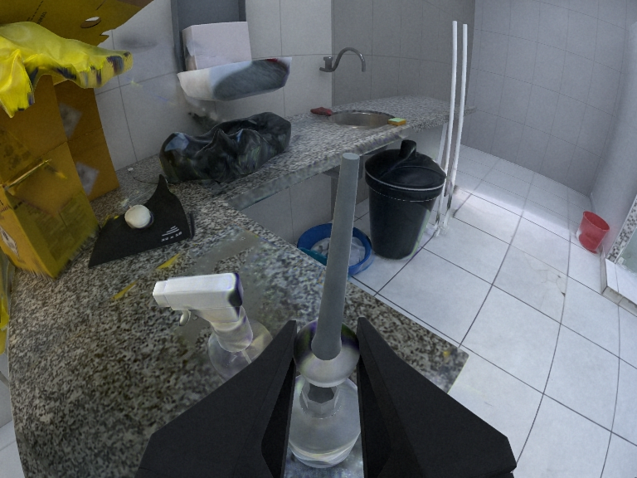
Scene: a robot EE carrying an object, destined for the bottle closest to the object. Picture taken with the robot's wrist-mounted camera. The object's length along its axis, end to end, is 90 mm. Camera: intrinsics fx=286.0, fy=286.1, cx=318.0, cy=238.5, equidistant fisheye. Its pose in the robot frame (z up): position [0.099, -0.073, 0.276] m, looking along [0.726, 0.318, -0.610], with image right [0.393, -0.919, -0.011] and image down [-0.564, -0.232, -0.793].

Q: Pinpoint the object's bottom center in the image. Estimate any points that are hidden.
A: (326, 358)
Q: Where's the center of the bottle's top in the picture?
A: (320, 388)
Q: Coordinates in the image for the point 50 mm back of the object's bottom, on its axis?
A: (327, 322)
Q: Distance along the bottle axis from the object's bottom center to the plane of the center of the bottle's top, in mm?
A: 35 mm
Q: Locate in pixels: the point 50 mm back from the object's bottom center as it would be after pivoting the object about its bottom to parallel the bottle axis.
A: (327, 277)
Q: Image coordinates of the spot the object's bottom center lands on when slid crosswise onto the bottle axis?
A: (320, 358)
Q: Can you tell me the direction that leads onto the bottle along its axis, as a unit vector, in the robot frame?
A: [0.00, 0.00, -1.00]
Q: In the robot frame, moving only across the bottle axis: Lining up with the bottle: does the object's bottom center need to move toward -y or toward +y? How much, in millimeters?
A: +y, 2 mm
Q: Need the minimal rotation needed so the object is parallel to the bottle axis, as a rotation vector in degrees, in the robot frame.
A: [-6, 16, 0]
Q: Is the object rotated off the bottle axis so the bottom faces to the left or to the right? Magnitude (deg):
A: 0°
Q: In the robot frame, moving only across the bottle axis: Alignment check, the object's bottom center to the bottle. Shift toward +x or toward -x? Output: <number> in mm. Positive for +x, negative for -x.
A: -1
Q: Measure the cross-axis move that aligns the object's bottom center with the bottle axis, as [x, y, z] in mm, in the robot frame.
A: [-0.8, 2.4, 0.0]
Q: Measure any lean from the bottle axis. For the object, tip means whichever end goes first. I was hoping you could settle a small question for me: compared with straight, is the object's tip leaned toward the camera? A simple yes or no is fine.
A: No
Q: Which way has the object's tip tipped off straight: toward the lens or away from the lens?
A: Away from the lens, by 17°.
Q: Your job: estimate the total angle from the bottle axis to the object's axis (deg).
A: 17°
